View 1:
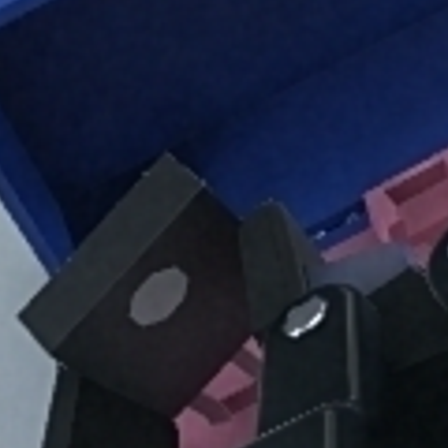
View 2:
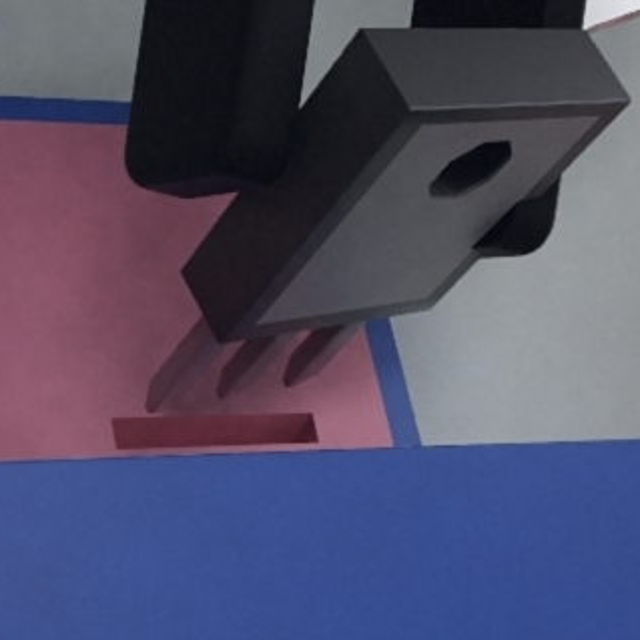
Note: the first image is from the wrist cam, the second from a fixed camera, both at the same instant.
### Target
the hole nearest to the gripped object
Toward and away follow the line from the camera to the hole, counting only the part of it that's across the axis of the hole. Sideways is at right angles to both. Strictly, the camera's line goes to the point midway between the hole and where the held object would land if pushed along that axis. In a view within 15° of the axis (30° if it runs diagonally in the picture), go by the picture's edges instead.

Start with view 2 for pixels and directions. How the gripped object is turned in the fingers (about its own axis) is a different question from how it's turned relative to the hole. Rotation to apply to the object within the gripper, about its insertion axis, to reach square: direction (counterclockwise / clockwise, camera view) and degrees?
clockwise, 18°
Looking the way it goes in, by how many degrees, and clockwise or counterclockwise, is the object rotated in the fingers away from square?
It's rotated 18° counterclockwise away from square.
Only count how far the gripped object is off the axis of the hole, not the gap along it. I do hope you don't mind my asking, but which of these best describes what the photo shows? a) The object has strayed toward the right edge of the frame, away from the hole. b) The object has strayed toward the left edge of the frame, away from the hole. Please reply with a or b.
b
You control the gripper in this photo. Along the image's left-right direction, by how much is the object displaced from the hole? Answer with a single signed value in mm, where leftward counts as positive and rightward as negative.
+1.7 mm
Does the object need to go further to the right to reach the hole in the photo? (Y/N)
Y
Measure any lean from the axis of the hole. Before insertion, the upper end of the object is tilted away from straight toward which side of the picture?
Right
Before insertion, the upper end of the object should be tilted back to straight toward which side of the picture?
Left
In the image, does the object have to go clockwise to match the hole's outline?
Yes.
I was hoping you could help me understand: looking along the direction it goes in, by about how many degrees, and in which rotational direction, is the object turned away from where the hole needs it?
16° counterclockwise
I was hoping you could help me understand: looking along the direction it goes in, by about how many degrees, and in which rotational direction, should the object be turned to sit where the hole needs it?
16° clockwise
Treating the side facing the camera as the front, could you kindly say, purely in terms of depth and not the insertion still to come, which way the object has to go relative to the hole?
Toward the front
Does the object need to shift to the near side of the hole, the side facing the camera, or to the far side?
near
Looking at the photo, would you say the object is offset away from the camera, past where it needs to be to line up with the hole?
Yes
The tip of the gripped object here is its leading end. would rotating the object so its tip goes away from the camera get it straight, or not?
yes
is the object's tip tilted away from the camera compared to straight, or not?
no
